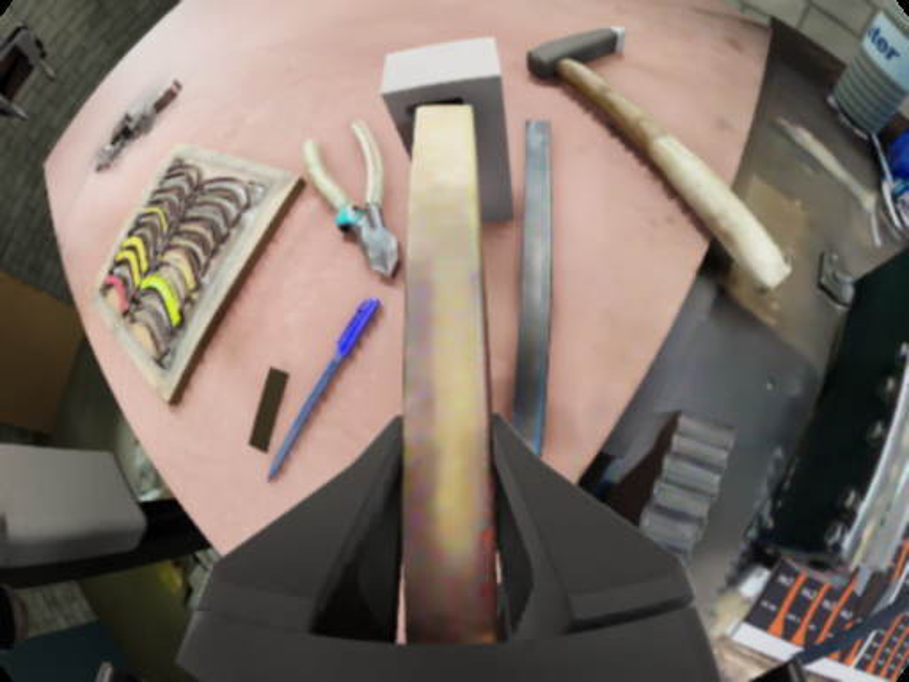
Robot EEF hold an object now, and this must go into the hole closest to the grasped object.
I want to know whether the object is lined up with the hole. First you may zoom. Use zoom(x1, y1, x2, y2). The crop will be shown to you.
zoom(200, 0, 640, 440)
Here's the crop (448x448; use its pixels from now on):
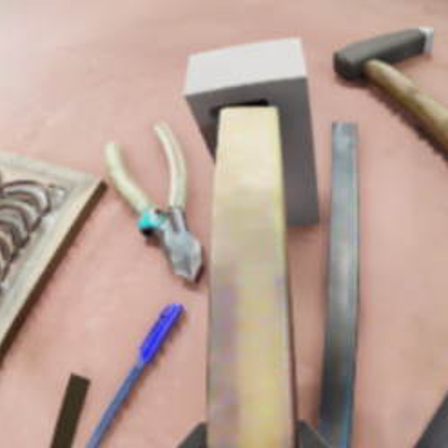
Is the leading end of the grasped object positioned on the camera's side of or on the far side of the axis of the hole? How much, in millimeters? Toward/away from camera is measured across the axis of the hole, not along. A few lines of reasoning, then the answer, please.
Leading end at [250, 138], hole at [246, 133]
Gap along the axis ≈ 7.7 mm
Pushed straight in, it lands at [249, 127]
Its miss has a component of 5.6 px towards the camera
Scale that way ≈ 1.4 px/mm
Offset = 5.6 / 1.4 = 4.0 mm
Answer: camera's side, 4.0 mm
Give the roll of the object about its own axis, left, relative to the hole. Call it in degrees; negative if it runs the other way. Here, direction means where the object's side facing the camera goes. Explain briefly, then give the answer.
Across its leading end, its midline runs from [223, 139] to [276, 138]
Matched to the hole, that would run from [224, 142] to [276, 135]
So it's rolled about 10° right
Answer: -10
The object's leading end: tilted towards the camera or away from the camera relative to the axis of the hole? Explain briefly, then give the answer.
If it were straight, the object would be seen about 46° from end-on
It's seen about 40° from end-on
Its back end leans 46 - 40 = 6° towards the camera, so its leading end points away from the camera
Answer: away
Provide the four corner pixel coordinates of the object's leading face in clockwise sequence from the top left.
[220, 106], [277, 105], [275, 167], [226, 168]
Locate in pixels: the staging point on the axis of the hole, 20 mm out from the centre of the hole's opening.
[246, 163]
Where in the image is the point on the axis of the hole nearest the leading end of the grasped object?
[246, 144]
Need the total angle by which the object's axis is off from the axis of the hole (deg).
7°
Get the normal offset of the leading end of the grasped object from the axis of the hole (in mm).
4.4 mm
